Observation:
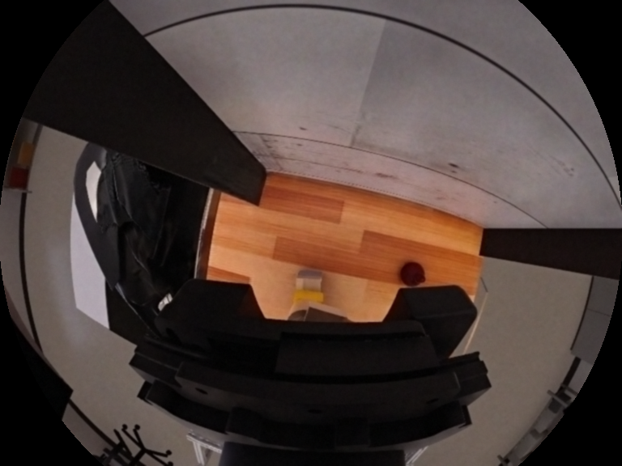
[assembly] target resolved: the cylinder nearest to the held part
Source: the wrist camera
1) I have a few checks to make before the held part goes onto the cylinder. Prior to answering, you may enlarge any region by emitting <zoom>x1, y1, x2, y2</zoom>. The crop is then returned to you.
<zoom>220, 270, 350, 400</zoom>
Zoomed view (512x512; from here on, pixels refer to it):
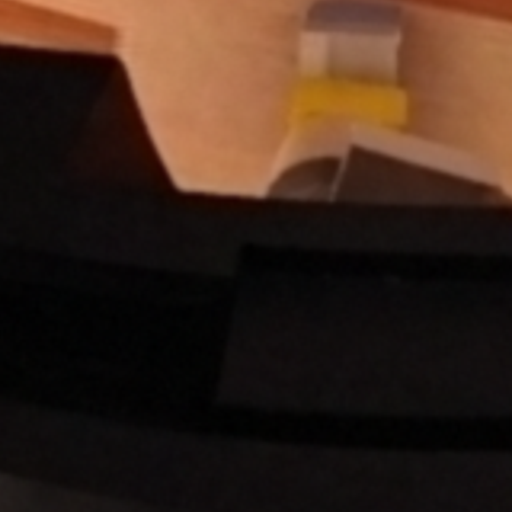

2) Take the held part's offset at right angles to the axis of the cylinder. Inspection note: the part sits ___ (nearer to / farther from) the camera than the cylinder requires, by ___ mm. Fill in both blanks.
Nearer to, 7 mm

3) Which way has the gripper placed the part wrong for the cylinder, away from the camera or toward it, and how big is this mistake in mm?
Toward the camera, 7 mm.

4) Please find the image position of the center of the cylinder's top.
[331, 221]

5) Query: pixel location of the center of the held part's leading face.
[404, 203]

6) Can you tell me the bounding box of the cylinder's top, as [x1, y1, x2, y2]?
[258, 155, 405, 283]

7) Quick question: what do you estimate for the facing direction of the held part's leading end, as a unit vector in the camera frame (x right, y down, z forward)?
[0.06, -0.01, 1.00]

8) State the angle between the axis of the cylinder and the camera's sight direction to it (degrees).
26

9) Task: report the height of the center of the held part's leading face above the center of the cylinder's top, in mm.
3

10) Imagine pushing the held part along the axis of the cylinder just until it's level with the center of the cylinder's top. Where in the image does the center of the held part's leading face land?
[404, 196]

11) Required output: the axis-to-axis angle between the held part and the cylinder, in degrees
1
